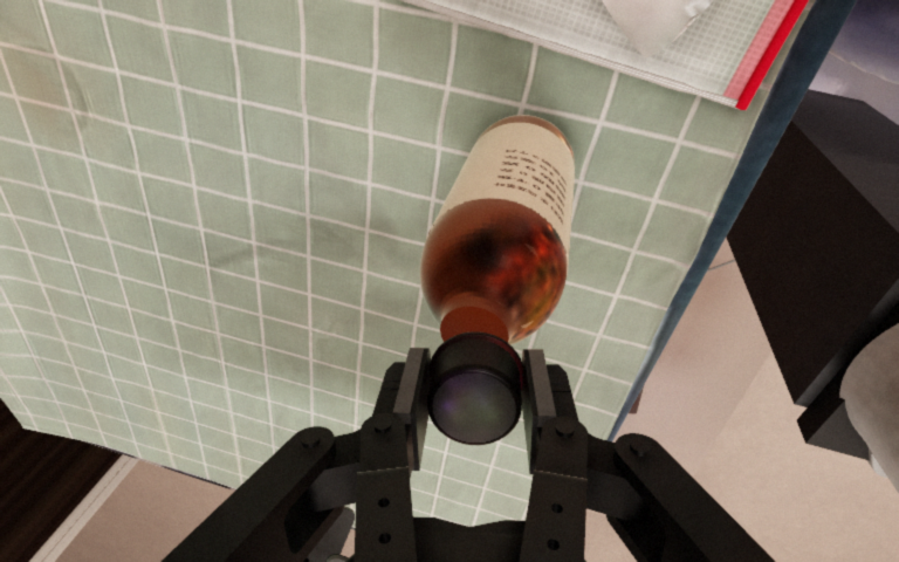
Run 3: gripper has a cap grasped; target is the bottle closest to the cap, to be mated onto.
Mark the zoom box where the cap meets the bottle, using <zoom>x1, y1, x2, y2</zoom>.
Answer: <zoom>410, 290, 590, 470</zoom>
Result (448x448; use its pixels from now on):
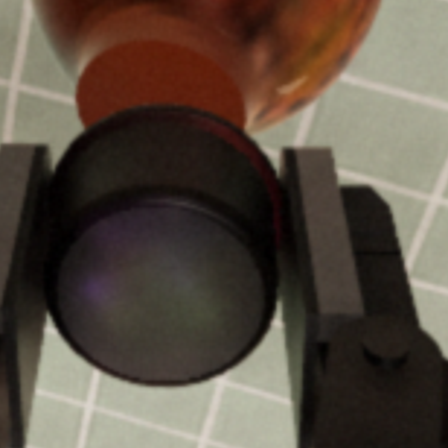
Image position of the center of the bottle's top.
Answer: [159, 110]
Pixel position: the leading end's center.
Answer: [165, 208]
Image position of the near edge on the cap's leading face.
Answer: [191, 104]
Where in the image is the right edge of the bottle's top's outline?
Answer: [245, 134]
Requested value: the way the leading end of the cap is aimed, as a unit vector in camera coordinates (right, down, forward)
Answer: [0.08, -0.37, 0.93]
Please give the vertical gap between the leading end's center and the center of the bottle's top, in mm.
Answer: 17 mm
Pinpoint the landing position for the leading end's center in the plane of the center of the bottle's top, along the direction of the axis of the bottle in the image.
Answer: [185, 131]
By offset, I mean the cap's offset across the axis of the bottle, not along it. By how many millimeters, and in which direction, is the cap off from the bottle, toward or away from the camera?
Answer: 3 mm away from the camera
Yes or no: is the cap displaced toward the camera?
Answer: No
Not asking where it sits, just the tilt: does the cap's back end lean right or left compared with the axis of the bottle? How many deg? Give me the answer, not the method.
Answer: right, 5°
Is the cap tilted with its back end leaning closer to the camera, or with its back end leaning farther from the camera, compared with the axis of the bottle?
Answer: closer
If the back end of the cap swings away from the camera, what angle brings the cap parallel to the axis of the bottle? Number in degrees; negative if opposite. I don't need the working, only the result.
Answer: 14
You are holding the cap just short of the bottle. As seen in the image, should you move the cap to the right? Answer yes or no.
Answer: No
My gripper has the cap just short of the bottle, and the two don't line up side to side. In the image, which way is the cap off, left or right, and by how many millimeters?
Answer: Right, 5 mm
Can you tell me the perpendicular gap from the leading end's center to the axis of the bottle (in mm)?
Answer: 5 mm
